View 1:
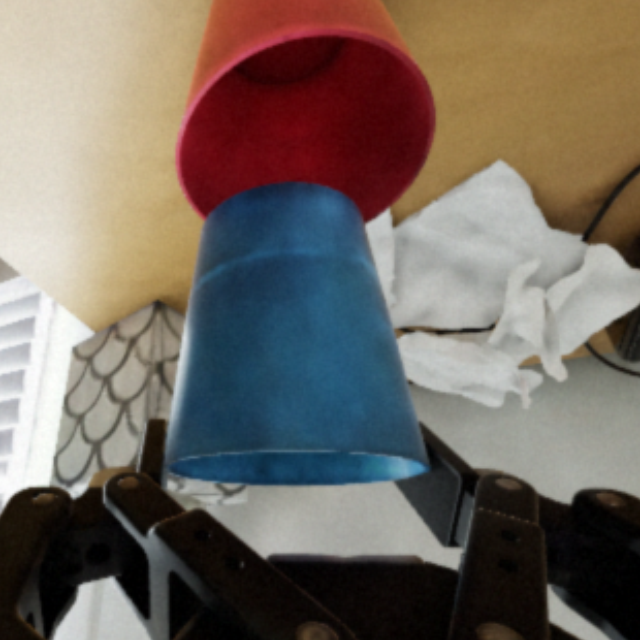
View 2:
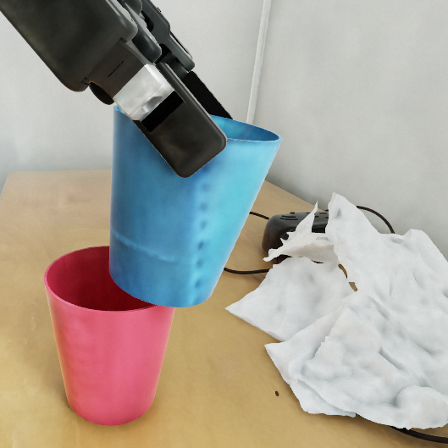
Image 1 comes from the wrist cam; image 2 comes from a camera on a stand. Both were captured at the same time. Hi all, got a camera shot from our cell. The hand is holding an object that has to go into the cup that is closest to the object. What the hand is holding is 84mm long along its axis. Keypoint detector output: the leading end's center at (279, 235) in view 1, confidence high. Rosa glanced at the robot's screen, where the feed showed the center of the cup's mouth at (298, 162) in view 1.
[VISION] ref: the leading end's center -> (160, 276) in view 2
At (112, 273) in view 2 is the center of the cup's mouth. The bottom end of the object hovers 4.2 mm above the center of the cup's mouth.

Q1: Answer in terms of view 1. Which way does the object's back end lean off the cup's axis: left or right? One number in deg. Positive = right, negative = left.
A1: -1
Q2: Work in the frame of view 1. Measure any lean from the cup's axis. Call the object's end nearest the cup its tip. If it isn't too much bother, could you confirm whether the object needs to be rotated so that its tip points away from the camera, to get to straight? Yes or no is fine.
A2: Yes
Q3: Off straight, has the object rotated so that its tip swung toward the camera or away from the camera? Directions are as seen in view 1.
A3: Toward the camera
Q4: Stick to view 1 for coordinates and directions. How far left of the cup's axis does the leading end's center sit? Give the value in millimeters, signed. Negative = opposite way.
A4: 8
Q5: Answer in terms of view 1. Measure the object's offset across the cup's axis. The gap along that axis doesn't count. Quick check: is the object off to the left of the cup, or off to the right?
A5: It's off to the left.
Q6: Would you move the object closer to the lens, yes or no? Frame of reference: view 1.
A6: Yes
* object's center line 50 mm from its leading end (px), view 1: (284, 367)
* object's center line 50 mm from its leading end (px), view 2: (180, 189)
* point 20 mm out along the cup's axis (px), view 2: (113, 241)
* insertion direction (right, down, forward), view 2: [-0.02, 0.93, 0.36]
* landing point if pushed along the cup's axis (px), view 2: (160, 283)
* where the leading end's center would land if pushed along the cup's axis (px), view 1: (278, 226)
